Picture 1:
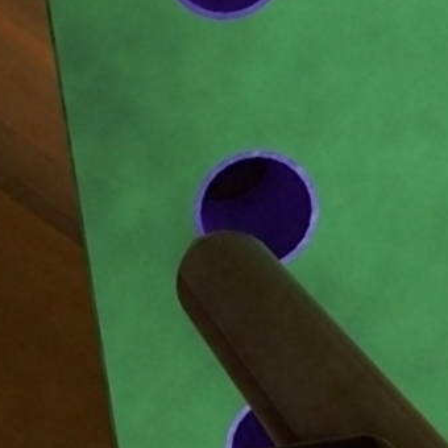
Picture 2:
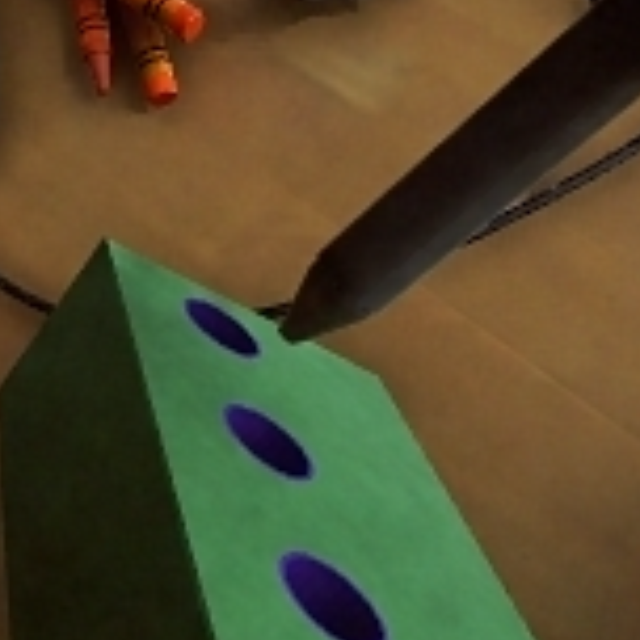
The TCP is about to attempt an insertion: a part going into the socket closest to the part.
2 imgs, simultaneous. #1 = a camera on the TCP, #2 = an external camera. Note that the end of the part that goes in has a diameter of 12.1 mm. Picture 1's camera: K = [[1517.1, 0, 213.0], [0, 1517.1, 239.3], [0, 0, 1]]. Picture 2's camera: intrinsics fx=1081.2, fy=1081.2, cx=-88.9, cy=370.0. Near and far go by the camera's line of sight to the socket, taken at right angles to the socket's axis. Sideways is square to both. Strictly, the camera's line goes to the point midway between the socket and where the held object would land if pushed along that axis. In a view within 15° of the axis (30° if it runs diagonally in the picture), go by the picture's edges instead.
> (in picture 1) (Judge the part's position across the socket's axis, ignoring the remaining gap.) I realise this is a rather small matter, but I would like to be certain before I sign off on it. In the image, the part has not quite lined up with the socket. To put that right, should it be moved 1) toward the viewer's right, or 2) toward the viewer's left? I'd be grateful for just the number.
1
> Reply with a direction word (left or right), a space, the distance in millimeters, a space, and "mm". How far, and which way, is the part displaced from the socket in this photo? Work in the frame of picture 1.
left 8.5 mm
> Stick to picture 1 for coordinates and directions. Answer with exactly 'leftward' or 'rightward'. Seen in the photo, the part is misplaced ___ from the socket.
leftward
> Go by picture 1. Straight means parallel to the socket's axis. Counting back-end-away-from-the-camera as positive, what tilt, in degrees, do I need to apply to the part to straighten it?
-6 degrees
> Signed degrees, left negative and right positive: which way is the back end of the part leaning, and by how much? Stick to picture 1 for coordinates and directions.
+6°
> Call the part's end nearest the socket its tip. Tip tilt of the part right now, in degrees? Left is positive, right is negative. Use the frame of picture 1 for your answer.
+6°
